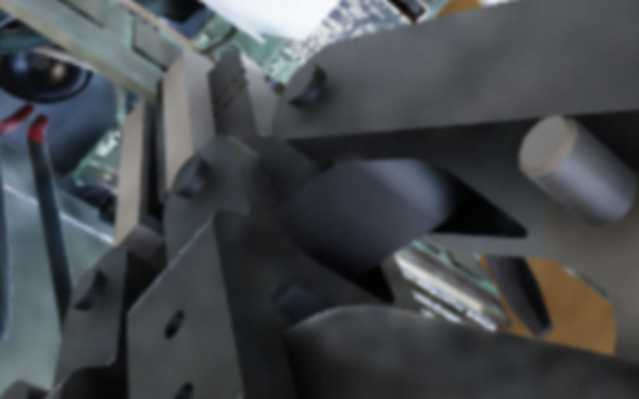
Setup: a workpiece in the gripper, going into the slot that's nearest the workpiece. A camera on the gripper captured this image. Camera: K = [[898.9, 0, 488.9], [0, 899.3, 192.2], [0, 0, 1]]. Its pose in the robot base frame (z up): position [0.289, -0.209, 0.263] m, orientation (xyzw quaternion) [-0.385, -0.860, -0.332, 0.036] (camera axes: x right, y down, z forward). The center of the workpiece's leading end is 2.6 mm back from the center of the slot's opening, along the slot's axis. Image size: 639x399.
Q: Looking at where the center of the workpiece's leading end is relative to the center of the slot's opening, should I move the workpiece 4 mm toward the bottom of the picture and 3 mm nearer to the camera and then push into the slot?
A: Not yet. That move goes the wrong way. Move the workpiece 4 mm toward the top of the picture and 3 mm nearer to the camera. Then push it straight in.

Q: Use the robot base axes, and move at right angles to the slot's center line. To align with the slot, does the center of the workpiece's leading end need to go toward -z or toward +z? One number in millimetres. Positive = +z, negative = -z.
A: 1

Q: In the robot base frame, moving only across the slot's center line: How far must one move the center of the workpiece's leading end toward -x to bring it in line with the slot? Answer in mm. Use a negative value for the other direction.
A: 4

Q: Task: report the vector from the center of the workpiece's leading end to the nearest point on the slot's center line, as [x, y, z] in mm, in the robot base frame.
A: [-4.4, 0.0, 1.2]

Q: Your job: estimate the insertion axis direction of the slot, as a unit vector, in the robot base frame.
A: [0.00, 1.00, 0.00]

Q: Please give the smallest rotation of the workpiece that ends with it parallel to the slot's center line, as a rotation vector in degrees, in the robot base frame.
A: [-2, 0, -1]
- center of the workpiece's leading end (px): [488, 280]
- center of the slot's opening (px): [512, 274]
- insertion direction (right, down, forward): [0.64, 0.48, 0.60]
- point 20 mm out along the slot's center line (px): [449, 231]
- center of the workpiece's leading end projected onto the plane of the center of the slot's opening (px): [496, 285]
